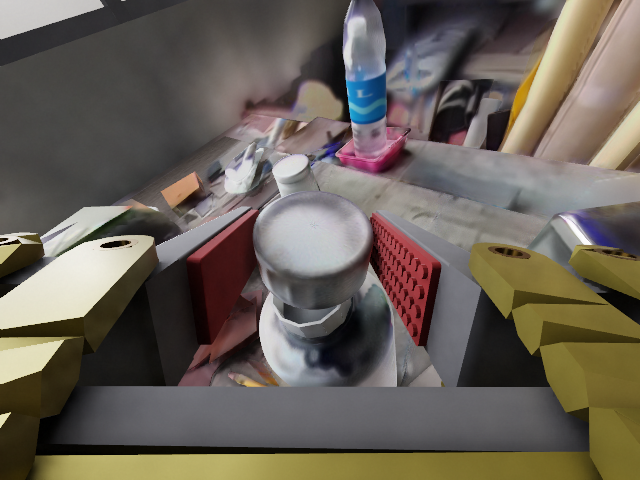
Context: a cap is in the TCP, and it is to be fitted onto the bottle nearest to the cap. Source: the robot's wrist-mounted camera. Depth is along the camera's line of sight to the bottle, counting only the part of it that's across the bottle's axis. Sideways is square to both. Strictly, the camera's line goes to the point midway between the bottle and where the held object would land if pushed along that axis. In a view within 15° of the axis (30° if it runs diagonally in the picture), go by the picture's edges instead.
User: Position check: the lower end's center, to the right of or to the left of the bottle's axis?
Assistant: Right
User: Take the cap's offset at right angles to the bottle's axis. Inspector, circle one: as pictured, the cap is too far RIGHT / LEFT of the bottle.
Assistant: Right
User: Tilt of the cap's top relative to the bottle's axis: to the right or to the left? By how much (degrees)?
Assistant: 14° right
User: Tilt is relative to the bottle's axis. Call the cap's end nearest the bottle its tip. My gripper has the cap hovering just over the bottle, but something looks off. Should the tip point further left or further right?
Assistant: Further right.
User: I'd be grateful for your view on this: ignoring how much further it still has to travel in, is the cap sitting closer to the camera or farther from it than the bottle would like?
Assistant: closer
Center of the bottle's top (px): (307, 287)
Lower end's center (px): (313, 260)
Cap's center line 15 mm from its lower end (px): (314, 238)
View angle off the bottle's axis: 33°
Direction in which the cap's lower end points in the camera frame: [-0.03, 0.65, 0.76]
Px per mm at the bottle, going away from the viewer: 1.6
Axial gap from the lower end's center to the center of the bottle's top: 24 mm
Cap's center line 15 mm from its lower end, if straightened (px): (304, 238)
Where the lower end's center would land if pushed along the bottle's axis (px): (324, 286)
